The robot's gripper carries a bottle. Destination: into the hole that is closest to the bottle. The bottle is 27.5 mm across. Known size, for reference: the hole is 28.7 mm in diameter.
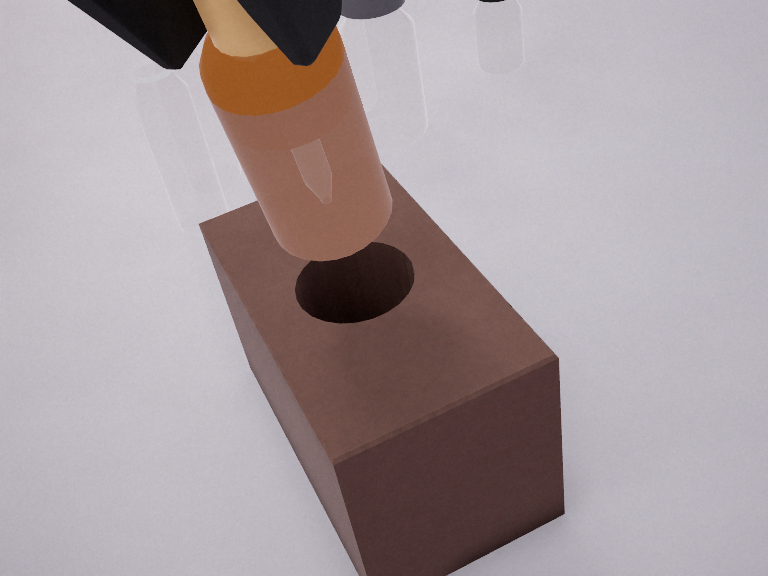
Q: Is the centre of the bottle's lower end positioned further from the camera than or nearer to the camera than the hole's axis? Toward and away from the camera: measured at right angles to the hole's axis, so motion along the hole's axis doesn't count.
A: Further
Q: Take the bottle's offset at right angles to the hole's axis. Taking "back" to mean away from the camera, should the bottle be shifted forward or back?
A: forward
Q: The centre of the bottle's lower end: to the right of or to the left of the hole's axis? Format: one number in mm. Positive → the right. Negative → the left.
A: -1.3
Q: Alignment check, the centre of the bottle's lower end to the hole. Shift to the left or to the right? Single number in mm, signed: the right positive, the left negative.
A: 1.3
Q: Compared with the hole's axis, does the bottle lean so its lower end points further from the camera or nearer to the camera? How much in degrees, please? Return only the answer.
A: 8° further
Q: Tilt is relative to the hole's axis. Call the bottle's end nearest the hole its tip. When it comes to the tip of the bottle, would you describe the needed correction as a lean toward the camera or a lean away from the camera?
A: Toward
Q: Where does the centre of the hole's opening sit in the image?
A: [354, 280]
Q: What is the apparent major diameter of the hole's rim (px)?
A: 122
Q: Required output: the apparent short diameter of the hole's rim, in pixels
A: 79
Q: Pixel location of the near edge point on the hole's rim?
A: [364, 321]
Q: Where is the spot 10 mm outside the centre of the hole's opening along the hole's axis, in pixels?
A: [347, 248]
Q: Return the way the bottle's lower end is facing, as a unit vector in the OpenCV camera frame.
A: [0.22, 0.61, 0.76]
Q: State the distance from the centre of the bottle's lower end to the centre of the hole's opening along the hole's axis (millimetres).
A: 18.8
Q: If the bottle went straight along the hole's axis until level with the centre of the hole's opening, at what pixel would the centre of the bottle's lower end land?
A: [348, 278]
